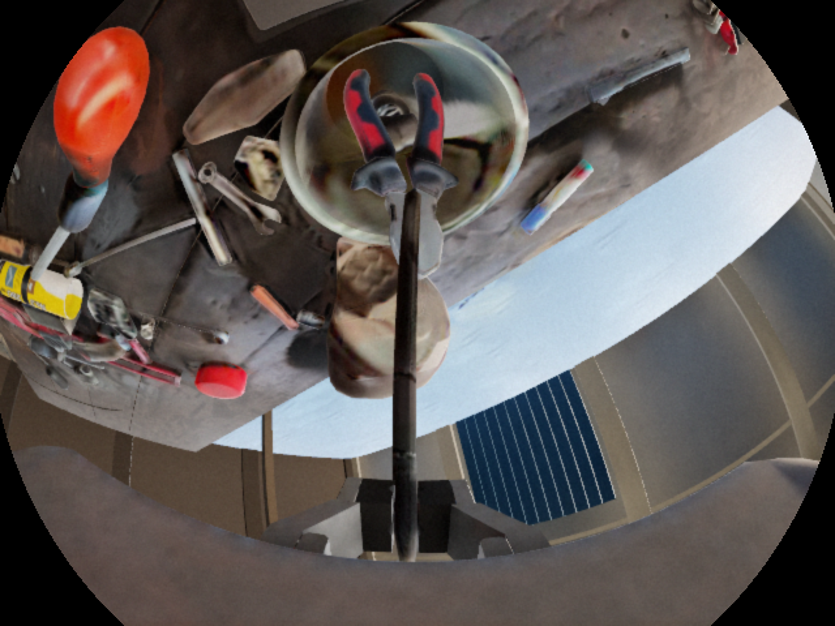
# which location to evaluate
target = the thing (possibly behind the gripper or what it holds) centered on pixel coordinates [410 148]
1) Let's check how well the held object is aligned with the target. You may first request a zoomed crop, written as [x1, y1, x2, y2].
[150, 0, 590, 440]
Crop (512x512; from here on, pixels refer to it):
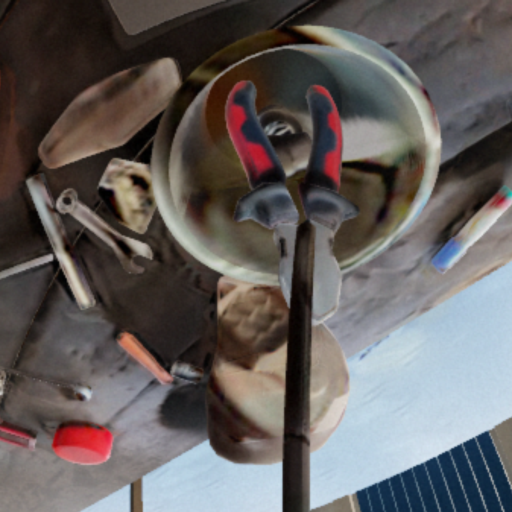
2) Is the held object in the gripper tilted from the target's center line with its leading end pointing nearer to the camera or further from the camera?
Nearer
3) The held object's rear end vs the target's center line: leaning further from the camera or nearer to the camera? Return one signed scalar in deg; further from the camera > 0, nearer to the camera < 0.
9
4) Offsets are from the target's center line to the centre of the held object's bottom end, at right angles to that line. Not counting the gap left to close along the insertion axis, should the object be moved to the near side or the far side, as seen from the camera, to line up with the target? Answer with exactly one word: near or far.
near
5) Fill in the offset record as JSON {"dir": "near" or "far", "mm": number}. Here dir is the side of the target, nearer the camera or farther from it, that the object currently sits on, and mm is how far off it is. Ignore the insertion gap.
{"dir": "far", "mm": 22}
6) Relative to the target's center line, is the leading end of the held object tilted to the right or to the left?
Right
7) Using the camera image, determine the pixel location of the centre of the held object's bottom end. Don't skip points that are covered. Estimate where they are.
(306, 229)
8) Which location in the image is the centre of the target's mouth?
(303, 173)
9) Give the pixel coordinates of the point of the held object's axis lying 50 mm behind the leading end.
(303, 342)
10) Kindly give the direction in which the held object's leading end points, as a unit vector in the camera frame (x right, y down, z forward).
[0.01, -0.92, 0.40]
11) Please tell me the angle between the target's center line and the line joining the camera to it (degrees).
24 degrees
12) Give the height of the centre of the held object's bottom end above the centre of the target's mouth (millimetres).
4 mm
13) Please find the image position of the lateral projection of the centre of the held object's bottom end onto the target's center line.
(305, 177)
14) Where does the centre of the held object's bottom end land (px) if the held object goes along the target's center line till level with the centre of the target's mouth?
(304, 224)
